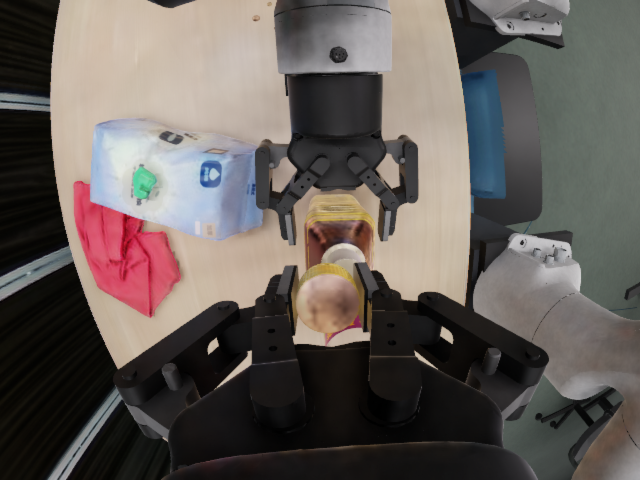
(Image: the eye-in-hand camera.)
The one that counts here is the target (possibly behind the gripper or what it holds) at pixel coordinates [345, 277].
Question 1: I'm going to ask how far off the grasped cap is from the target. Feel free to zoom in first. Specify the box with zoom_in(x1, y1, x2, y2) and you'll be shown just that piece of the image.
zoom_in(270, 220, 400, 350)
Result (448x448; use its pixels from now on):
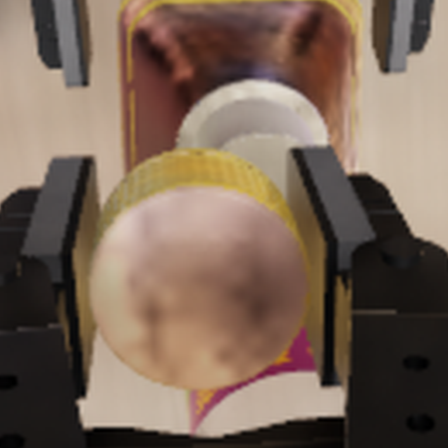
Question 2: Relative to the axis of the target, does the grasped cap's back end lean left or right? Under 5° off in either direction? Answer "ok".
ok
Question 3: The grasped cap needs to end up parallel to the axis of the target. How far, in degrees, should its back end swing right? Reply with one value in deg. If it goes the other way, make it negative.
-2
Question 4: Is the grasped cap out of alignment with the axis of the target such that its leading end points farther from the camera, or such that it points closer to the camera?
Farther
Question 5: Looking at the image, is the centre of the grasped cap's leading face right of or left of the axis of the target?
Left
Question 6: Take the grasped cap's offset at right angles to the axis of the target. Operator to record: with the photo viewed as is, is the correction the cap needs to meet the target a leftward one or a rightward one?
Rightward
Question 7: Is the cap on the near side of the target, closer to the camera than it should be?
Yes
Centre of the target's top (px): (261, 196)
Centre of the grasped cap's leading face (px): (195, 245)
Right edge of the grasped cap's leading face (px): (294, 232)
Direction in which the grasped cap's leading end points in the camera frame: [0.00, -0.12, 0.99]
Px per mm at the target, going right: 5.4
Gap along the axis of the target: 25.2 mm
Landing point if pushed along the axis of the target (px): (193, 185)
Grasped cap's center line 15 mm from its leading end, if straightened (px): (197, 290)
